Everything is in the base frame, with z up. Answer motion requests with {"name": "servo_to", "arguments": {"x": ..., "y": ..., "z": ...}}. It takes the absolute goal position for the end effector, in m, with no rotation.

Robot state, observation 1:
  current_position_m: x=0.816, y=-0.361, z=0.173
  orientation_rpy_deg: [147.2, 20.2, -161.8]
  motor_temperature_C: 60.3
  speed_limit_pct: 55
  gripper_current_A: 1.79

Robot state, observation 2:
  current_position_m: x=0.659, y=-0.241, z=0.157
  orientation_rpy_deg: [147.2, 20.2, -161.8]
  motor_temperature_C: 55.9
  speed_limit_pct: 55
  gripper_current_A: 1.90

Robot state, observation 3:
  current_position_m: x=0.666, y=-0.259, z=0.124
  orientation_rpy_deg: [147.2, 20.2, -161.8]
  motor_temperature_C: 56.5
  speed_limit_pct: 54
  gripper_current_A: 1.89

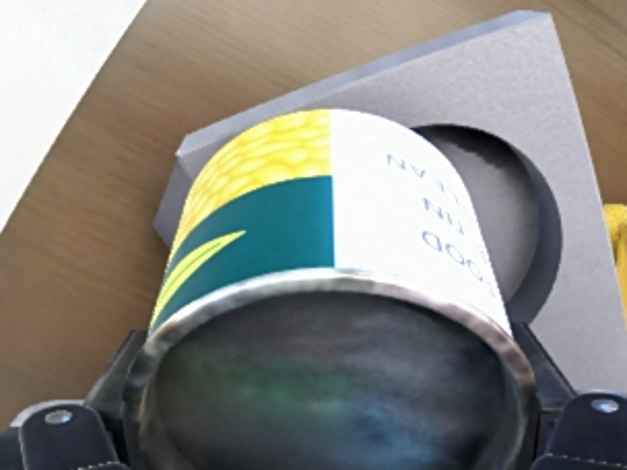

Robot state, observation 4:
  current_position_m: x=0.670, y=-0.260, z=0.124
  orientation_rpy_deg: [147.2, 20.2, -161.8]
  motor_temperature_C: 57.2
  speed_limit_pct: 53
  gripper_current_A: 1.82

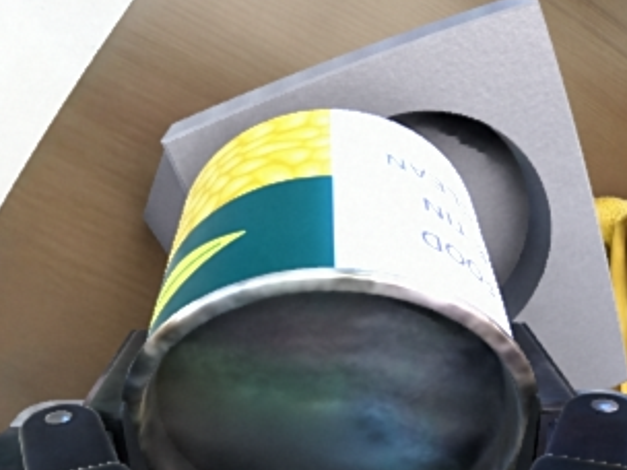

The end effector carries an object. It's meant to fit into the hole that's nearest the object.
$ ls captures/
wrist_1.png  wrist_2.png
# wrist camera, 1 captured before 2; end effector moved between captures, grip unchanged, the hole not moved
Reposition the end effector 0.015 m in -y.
{"name": "servo_to", "arguments": {"x": 0.670, "y": -0.275, "z": 0.124}}

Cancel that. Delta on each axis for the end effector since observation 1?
x=-0.146, y=0.101, z=-0.049
